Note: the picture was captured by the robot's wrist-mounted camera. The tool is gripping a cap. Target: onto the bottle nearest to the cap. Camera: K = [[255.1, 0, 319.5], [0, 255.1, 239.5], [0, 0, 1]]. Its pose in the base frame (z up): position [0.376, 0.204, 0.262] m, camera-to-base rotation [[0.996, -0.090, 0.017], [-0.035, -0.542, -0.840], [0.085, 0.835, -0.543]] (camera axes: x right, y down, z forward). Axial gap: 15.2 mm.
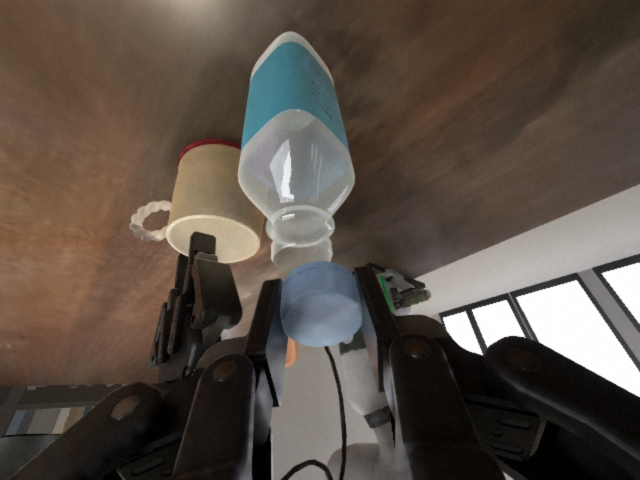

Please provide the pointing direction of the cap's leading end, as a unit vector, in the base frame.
[0.00, -0.41, -0.91]

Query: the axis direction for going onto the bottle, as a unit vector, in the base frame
[0.00, 0.00, -1.00]

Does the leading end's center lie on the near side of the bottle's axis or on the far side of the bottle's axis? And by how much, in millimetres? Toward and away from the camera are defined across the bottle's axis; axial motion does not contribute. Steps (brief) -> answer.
Leading end at (319, 290), bottle at (302, 258)
Gap along the axis ≈ 15.2 mm
Pushed straight on, it lands at (316, 257)
Its miss has a component of 0.0 px to the far side
Scale that way ≈ 1.11 px/mm
Offset = 0.0 / 1.11 = 0.0 mm
Answer: 0.0 mm

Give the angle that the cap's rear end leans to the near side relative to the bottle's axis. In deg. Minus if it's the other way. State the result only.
+24
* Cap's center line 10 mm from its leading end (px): (321, 309)
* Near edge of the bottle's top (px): (300, 242)
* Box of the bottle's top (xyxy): [271, 242, 332, 272]
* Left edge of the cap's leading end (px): (281, 293)
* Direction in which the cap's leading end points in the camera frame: [-0.07, -0.54, 0.84]
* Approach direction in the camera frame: [-0.08, -0.84, 0.54]
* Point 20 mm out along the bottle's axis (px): (304, 303)
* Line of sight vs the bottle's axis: 61 degrees
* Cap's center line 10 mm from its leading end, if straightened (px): (321, 315)
